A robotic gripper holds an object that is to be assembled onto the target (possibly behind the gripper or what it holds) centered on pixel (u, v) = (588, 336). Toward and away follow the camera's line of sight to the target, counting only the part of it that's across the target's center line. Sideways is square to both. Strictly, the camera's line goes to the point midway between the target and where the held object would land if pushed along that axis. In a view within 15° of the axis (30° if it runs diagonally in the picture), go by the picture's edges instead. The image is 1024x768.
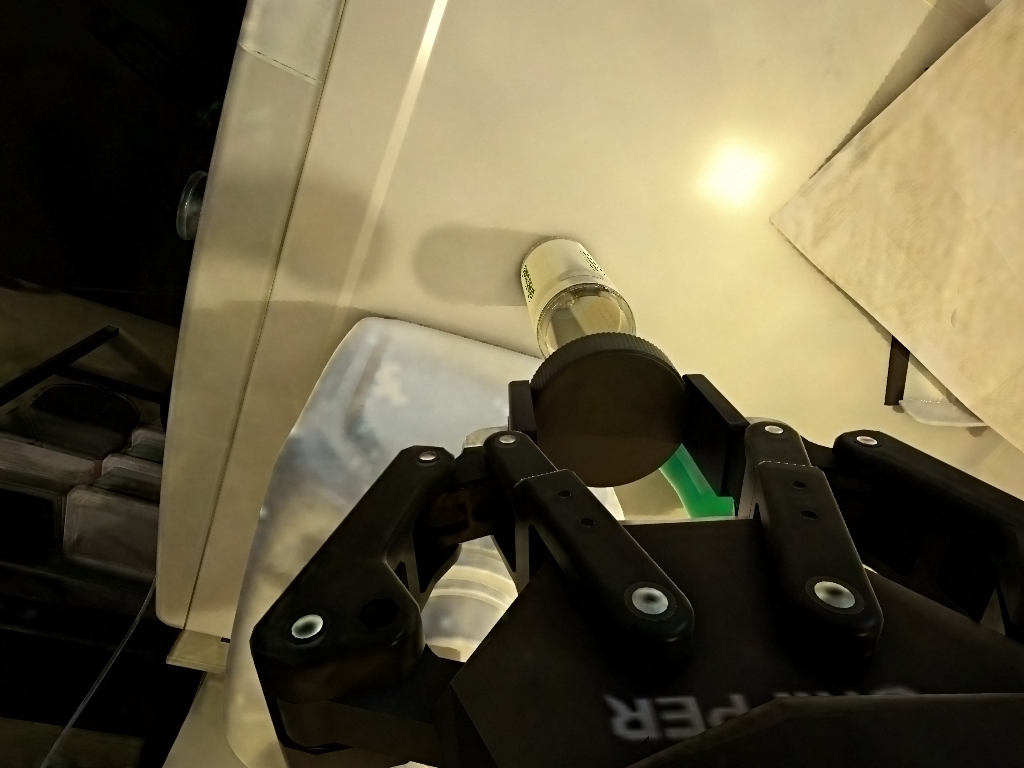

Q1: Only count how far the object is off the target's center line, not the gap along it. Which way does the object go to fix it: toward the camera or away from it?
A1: Away from the camera, 10.2 mm.
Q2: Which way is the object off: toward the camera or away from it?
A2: Toward the camera, 10.2 mm.
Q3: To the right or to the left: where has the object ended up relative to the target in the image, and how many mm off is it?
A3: To the left, 5.8 mm
